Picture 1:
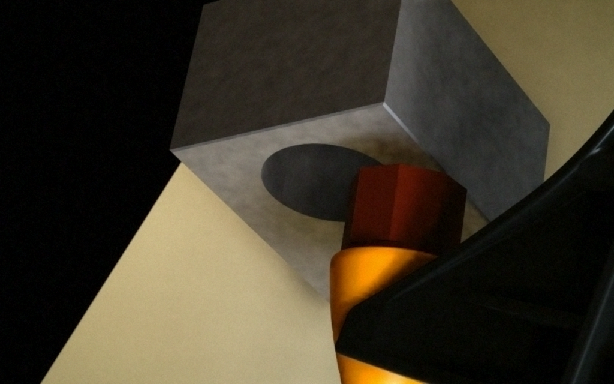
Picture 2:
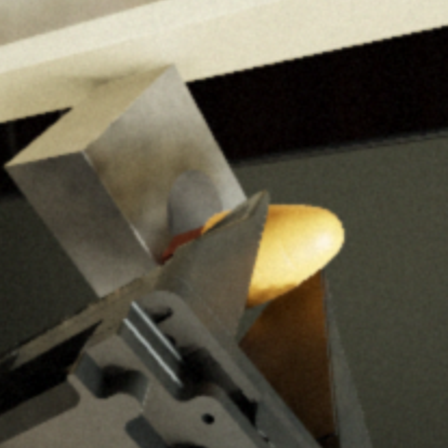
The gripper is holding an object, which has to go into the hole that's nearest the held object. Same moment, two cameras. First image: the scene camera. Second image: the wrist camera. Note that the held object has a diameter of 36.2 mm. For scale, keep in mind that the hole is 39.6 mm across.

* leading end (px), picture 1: (408, 184)
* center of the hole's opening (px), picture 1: (330, 183)
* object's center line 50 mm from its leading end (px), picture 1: (386, 363)
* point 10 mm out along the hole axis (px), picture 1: (324, 213)
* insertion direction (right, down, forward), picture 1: [0.16, -0.83, 0.53]
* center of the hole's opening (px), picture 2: (196, 212)
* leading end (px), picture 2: (189, 273)
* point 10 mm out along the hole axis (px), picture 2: (214, 211)
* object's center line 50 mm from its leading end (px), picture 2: (290, 241)
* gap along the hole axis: 10 mm
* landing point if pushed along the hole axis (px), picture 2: (170, 272)
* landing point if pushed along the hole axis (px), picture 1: (413, 152)

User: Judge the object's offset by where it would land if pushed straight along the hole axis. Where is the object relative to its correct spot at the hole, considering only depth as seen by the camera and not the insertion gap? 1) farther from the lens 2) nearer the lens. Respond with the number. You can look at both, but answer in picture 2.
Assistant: 2

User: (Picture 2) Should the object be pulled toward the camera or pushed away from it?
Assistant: pushed

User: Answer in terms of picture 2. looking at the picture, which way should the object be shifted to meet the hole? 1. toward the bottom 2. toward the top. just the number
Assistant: 2

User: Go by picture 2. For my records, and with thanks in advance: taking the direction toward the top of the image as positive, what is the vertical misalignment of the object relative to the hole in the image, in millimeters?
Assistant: -25 mm

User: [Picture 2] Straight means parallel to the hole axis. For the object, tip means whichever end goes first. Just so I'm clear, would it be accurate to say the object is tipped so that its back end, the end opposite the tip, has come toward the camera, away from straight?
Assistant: Yes

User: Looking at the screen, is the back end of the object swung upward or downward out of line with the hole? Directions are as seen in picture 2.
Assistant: upward

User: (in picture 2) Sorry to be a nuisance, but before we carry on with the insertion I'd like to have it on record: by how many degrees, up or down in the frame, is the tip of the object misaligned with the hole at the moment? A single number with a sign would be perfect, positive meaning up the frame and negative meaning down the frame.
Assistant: -13°

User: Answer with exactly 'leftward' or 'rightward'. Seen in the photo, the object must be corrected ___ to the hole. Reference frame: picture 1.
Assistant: leftward
